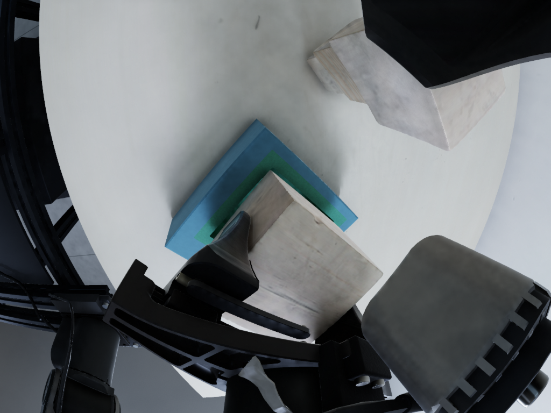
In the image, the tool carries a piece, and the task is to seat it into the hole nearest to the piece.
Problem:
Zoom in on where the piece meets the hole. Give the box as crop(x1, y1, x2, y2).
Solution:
crop(110, 110, 370, 370)
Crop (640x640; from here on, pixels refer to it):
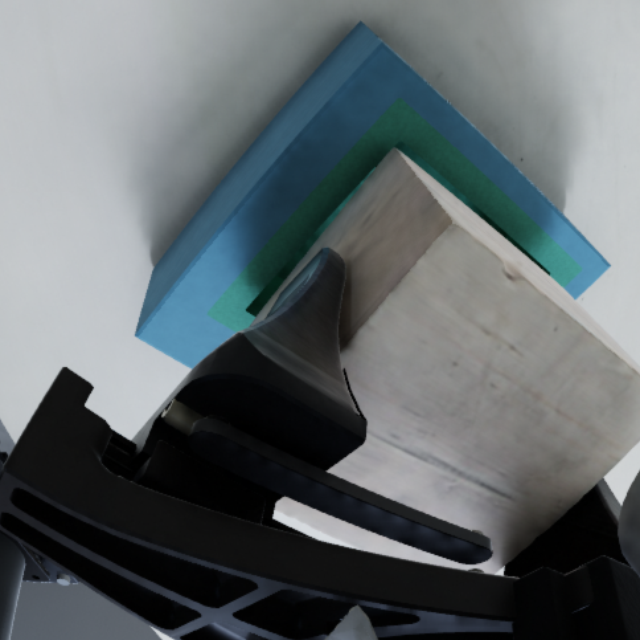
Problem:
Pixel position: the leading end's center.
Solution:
(408, 306)
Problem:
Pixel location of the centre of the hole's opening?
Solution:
(404, 292)
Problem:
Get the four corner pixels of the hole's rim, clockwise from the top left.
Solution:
(400, 139), (551, 273), (407, 405), (244, 310)
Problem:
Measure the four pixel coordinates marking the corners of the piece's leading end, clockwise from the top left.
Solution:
(393, 145), (560, 284), (421, 433), (247, 326)
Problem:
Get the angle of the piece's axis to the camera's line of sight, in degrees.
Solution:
27.0
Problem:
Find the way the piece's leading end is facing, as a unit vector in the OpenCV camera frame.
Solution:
[-0.16, -0.32, 0.93]
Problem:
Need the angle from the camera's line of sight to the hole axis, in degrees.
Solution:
36.0
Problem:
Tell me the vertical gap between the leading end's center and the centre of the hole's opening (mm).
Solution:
10
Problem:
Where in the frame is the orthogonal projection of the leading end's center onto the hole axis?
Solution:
(410, 308)
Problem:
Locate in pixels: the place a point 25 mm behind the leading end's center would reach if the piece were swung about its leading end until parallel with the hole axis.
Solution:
(425, 352)
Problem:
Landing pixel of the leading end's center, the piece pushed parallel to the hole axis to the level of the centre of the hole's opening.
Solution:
(402, 290)
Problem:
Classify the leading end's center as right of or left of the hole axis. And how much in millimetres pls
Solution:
0 mm
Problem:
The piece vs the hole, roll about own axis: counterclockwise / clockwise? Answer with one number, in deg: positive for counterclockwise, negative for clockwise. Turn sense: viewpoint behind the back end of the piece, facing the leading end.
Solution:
2.0
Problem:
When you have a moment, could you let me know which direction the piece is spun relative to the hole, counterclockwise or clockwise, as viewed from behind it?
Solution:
Counterclockwise
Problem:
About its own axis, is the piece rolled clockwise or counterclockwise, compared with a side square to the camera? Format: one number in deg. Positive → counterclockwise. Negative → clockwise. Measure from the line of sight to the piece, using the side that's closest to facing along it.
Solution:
30.5
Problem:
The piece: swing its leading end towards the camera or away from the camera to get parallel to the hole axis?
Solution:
towards
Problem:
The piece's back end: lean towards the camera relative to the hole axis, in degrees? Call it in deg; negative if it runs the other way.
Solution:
10.4
